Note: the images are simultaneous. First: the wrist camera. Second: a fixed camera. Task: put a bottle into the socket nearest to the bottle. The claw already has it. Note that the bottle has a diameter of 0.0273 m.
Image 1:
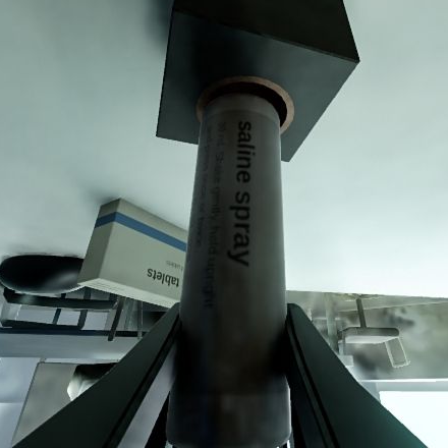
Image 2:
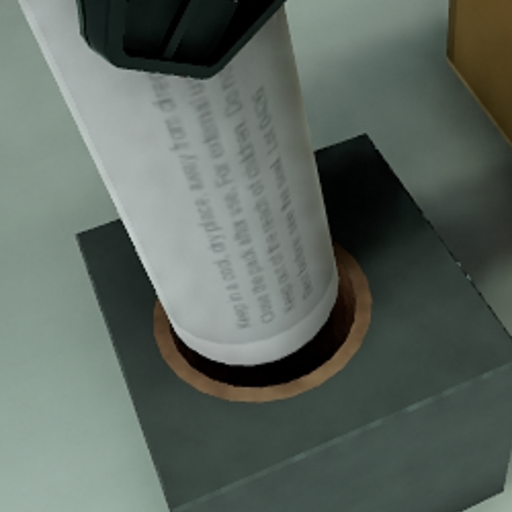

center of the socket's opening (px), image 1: x=245, y=113
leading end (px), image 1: x=240, y=116
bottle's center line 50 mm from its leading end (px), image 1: x=235, y=258
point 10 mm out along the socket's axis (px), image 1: x=244, y=135
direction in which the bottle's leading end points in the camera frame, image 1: [0.01, -0.85, 0.52]
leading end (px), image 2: x=255, y=296
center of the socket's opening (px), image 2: x=262, y=306
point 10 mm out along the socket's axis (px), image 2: x=255, y=266
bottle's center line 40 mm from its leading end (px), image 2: x=197, y=119
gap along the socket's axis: 1.2 mm
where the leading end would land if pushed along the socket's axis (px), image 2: x=256, y=300
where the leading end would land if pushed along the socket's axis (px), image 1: x=240, y=113
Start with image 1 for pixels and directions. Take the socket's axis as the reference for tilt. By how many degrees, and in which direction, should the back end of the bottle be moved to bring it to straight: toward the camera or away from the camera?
5°, toward the camera
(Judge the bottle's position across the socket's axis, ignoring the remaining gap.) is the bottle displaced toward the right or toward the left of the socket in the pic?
toward the left
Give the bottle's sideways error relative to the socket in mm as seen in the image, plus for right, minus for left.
-1.6 mm
